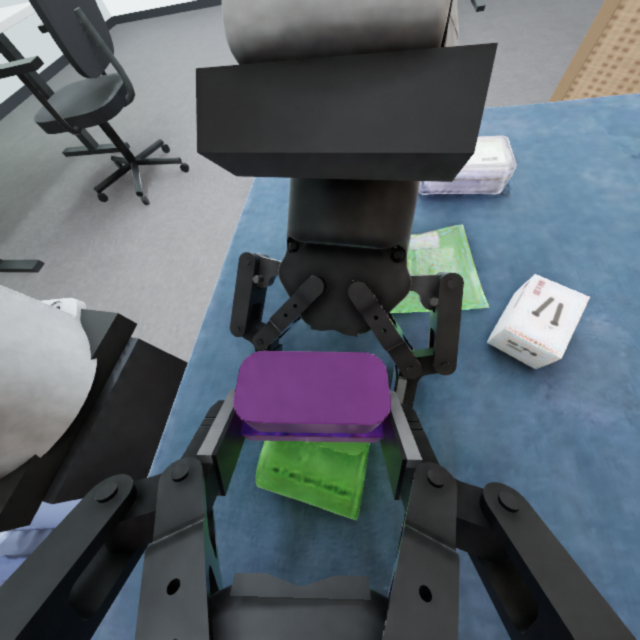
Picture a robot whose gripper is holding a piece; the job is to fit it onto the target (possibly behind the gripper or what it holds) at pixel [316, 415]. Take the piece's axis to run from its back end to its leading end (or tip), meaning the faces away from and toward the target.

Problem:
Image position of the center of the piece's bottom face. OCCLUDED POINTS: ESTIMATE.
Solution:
(314, 409)

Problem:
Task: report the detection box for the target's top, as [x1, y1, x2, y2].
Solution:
[264, 382, 373, 454]

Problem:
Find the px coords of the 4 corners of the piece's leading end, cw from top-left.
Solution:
(258, 379), (371, 381), (376, 443), (249, 440)

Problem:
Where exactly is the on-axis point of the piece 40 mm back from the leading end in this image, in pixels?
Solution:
(312, 386)

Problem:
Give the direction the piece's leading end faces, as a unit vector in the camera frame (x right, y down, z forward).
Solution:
[0.00, 0.53, 0.85]

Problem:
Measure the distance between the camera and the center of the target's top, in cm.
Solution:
15.0 cm

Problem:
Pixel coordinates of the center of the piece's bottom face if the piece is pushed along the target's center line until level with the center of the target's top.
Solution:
(315, 410)

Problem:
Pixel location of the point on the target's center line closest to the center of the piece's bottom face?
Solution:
(314, 414)

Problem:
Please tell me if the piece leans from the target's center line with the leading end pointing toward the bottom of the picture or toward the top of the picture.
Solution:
Down

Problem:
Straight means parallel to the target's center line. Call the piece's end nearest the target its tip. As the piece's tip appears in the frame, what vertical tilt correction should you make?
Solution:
Tip tilted up

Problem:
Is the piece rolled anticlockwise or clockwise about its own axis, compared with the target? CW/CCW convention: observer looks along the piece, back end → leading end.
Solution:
Anticlockwise

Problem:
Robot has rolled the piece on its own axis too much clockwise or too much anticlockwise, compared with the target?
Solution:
anticlockwise

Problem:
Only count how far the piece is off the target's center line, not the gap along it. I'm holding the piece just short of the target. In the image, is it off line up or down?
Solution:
up

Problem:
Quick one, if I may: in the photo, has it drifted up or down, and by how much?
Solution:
Up, 2.5 mm

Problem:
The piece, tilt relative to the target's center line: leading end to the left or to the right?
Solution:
Left

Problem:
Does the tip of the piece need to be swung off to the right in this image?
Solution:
Yes.
